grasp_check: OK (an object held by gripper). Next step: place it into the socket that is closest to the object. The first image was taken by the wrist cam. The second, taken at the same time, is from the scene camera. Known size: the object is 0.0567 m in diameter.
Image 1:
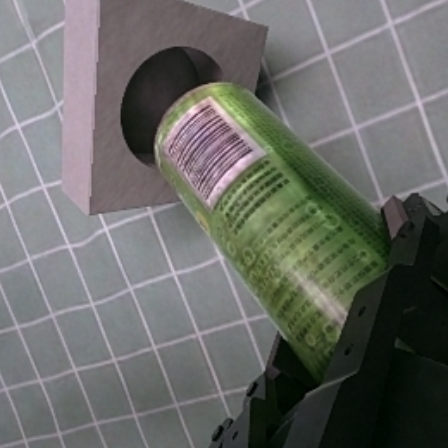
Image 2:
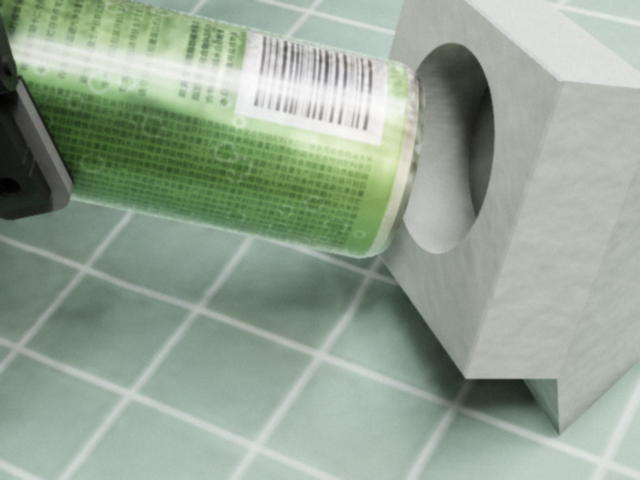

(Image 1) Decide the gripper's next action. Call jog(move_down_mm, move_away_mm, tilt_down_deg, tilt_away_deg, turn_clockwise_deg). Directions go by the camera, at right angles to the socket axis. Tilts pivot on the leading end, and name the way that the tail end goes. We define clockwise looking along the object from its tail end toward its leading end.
jog(-2.3, -10.3, -16, -4, 0)
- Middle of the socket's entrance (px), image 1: (181, 113)
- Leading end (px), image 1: (204, 131)
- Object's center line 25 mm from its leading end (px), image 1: (233, 162)
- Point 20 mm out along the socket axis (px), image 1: (206, 126)
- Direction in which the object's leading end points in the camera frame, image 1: [-0.60, -0.66, 0.45]
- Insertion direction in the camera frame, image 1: [-0.71, -0.43, 0.56]
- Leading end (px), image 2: (398, 165)
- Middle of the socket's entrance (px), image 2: (440, 148)
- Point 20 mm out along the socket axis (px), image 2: (376, 143)
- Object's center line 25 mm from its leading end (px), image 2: (313, 146)
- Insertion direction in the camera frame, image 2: [0.92, 0.04, 0.39]
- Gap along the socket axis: 0.008 m
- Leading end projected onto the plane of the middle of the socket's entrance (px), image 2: (424, 166)
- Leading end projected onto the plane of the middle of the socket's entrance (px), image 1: (194, 125)
